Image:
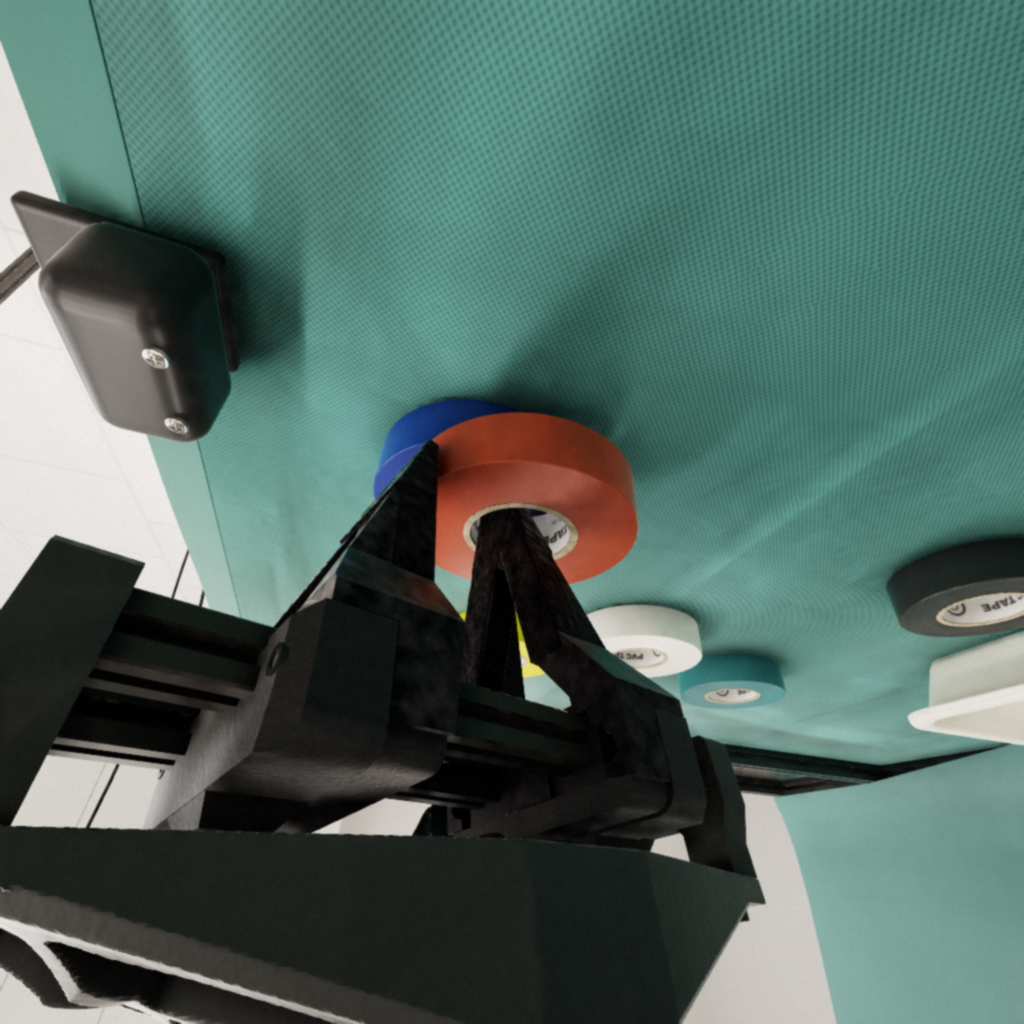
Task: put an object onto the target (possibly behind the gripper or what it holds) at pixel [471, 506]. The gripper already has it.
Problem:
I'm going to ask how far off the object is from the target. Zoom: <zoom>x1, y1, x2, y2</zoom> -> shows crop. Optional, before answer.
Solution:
<zoom>230, 240, 820, 830</zoom>
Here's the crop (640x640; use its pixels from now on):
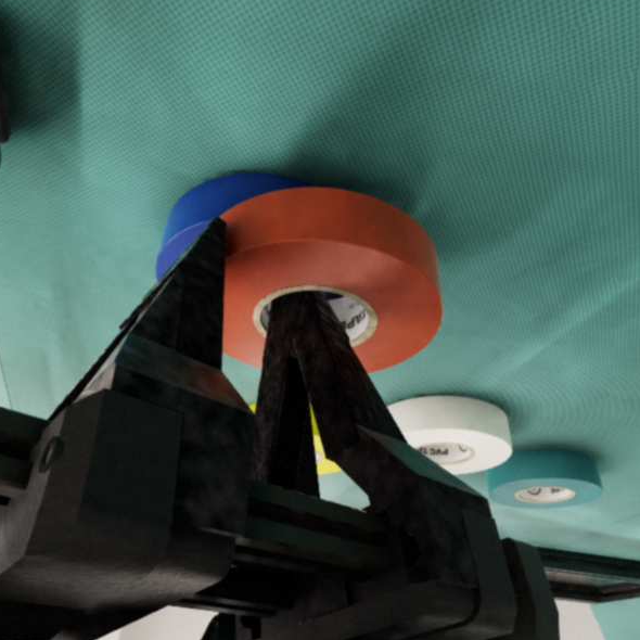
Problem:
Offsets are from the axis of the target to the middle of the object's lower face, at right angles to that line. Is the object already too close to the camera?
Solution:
Yes
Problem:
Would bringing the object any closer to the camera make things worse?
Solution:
Yes
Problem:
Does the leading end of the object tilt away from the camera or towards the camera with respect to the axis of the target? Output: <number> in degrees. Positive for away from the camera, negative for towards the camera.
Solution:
0
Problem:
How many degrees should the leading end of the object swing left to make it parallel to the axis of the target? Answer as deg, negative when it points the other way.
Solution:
-1
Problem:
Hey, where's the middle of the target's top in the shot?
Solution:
(261, 289)
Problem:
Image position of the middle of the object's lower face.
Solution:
(317, 271)
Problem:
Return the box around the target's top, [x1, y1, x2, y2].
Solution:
[154, 215, 368, 342]
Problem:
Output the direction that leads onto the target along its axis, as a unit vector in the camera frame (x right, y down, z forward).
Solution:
[0.06, -0.82, 0.57]
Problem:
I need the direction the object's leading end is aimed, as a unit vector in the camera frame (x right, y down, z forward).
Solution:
[0.05, -0.82, 0.57]
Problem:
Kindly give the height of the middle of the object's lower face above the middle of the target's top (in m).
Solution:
0.002 m
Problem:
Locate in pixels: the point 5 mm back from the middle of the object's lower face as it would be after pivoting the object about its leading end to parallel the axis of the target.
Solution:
(316, 284)
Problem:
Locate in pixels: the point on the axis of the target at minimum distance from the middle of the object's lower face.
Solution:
(261, 295)
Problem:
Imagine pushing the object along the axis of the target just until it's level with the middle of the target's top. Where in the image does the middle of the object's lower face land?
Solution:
(317, 265)
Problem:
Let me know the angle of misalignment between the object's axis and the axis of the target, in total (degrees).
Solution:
1°
